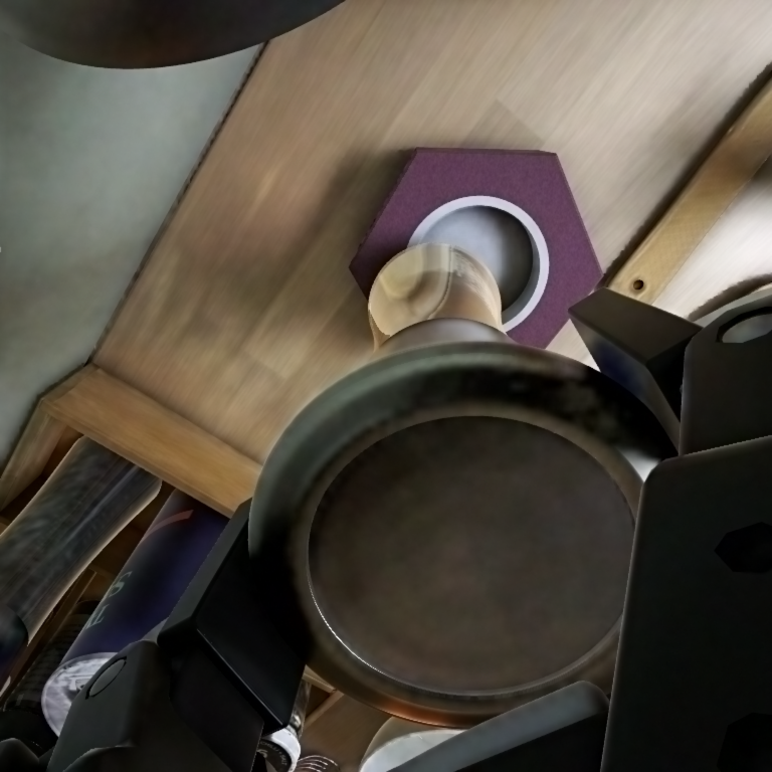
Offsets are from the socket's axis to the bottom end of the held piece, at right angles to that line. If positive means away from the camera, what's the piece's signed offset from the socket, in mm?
+7.2 mm
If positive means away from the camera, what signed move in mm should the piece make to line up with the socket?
-7.2 mm
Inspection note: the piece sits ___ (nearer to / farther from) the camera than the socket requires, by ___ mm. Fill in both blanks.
Farther from, 7.2 mm
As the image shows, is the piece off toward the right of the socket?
No
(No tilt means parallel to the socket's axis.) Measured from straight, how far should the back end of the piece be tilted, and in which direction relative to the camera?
6°, away from the camera
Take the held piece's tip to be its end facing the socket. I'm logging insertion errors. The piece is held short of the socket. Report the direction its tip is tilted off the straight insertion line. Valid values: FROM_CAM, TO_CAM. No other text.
FROM_CAM
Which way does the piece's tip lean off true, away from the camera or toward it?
Away
